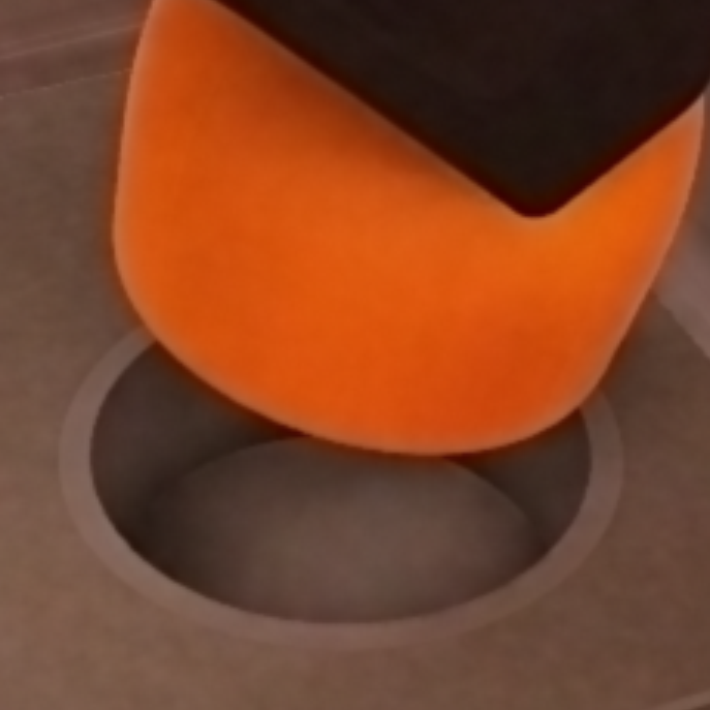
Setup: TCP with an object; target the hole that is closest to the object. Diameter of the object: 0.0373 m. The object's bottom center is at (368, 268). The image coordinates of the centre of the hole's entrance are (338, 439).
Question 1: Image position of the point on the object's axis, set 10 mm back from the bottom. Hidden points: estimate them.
(404, 151)
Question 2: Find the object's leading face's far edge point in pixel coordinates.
(378, 111)
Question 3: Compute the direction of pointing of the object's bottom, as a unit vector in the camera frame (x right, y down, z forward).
[-0.17, 0.55, 0.82]
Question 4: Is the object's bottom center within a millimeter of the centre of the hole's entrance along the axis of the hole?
No
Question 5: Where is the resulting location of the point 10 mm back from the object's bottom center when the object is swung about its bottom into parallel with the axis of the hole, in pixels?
(375, 142)
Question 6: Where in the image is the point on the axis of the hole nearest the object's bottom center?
(343, 302)
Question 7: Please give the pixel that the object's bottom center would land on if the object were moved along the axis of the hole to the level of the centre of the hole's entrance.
(361, 405)
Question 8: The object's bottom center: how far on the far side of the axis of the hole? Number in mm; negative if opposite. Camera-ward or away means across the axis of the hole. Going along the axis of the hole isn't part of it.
4.1
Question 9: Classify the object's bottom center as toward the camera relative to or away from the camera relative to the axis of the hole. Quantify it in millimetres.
Away, 4.1 mm
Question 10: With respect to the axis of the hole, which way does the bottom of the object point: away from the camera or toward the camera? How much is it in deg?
Away, 4°
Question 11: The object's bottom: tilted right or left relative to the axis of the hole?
Left
